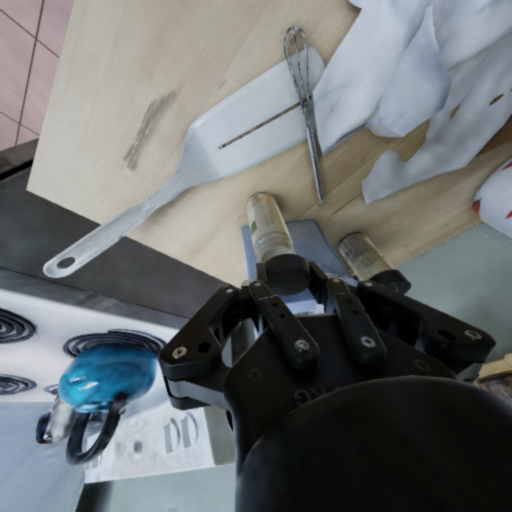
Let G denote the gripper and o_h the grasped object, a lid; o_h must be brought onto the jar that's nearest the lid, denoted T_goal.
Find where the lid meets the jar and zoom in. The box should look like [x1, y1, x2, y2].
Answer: [240, 230, 340, 330]
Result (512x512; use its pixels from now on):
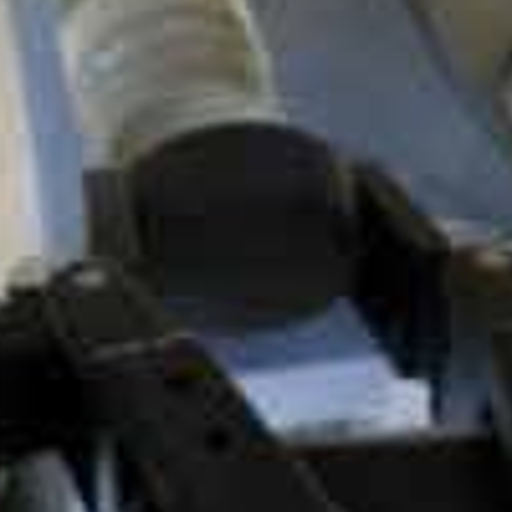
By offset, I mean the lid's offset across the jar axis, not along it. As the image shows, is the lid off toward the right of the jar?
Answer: Yes
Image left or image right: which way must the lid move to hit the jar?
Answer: Image left
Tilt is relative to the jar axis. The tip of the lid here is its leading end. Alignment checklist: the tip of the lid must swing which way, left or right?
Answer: left
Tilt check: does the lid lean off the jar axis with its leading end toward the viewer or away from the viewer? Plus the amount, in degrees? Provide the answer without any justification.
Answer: 1 degree toward
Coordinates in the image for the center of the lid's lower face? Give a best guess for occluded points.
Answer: x=230, y=200
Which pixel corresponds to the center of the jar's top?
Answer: x=190, y=157
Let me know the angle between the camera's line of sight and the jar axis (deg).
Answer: 48
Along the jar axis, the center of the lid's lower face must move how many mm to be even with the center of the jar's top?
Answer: 12 mm
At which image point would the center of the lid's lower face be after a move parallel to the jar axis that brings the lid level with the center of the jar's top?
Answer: x=215, y=153
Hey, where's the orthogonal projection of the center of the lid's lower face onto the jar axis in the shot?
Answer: x=204, y=204
